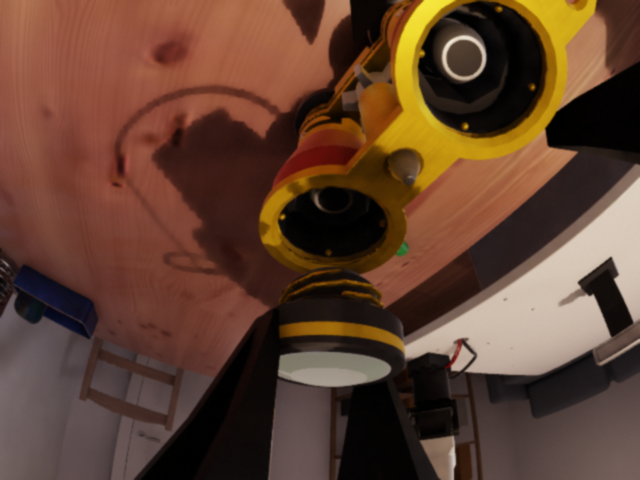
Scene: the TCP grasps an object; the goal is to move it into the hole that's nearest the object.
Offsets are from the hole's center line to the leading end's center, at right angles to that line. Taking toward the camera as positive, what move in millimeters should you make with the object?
21.1 mm

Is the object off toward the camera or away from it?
away

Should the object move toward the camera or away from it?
toward
